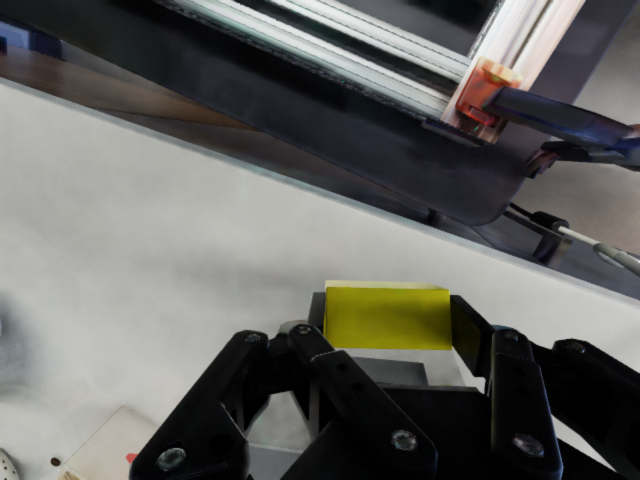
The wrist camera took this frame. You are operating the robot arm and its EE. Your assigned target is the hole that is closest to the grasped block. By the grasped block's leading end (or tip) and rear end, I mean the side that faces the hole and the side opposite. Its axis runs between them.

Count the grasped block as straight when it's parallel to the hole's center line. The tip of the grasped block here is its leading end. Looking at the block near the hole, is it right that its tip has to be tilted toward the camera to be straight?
No

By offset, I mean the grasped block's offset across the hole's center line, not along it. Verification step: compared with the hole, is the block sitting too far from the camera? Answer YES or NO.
NO

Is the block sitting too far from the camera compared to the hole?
No

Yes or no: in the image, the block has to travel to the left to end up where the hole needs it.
Yes

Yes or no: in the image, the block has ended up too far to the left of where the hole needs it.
No

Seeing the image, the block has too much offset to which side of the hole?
The right
